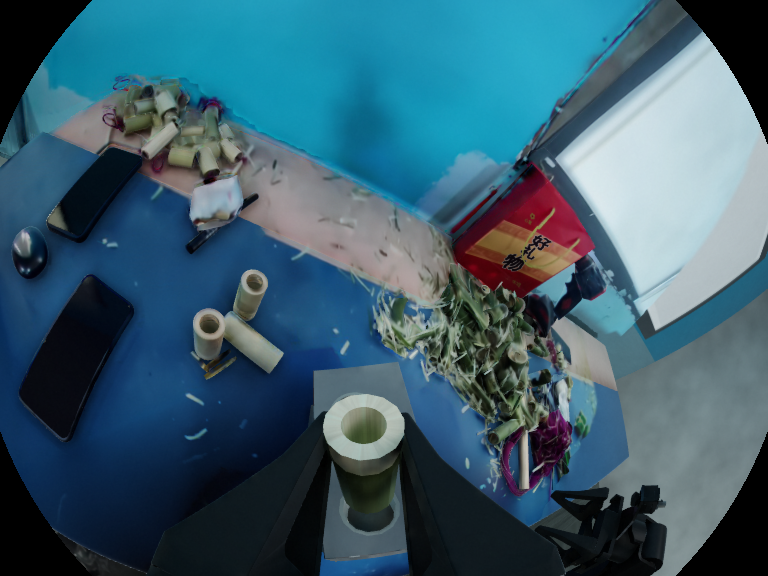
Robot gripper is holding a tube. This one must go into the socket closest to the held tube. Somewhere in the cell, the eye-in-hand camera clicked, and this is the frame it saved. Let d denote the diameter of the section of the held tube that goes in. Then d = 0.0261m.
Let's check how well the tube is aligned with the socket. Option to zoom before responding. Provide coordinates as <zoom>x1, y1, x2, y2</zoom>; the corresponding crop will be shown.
<zoom>310, 390, 460, 540</zoom>
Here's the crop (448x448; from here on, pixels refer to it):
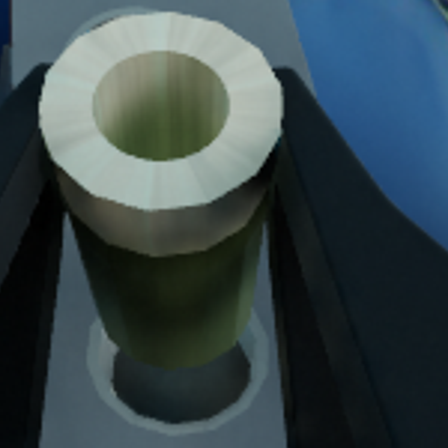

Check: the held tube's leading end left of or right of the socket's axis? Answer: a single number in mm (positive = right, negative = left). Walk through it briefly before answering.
Leading end at [174, 300], socket at [177, 352]
Gap along the axis ≈ 34.3 mm
Pushed straight in, it lands at [179, 343]
Its miss has a component of 2.1 px right
Scale that way ≈ 5.02 px/mm
Offset = 2.1 / 5.02 = 0.4 mm
Final answer: 0.4

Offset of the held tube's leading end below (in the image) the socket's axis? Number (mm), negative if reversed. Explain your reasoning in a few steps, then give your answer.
Leading end at [174, 300], socket at [177, 352]
Gap along the axis ≈ 34.3 mm
Pushed straight in, it lands at [179, 343]
Its miss has a component of 9.3 px up in the image
Scale that way ≈ 4.43 px/mm
Offset = 9.3 / 4.43 = 2.1 mm
Final answer: -2.1

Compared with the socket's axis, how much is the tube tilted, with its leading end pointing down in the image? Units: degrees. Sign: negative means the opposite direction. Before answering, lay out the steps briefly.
Leading end at [174, 300]
50 mm back along its center line: [163, 164]
If it were straight, that would be at [160, 191]
The difference has a component of 27.5 px up in the image
At about 7.23 px/mm, that's 27.5 / 7.23 = 3.8 mm
Its tail end leans asin(3.8 / 50) = 4° that way, so its leading end points down in the image
Final answer: 4
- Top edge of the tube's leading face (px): [176, 235]
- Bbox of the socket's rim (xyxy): [98, 283, 256, 423]
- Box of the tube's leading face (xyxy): [97, 235, 250, 370]
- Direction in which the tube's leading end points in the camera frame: [-0.02, 0.88, 0.48]
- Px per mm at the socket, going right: 5.0
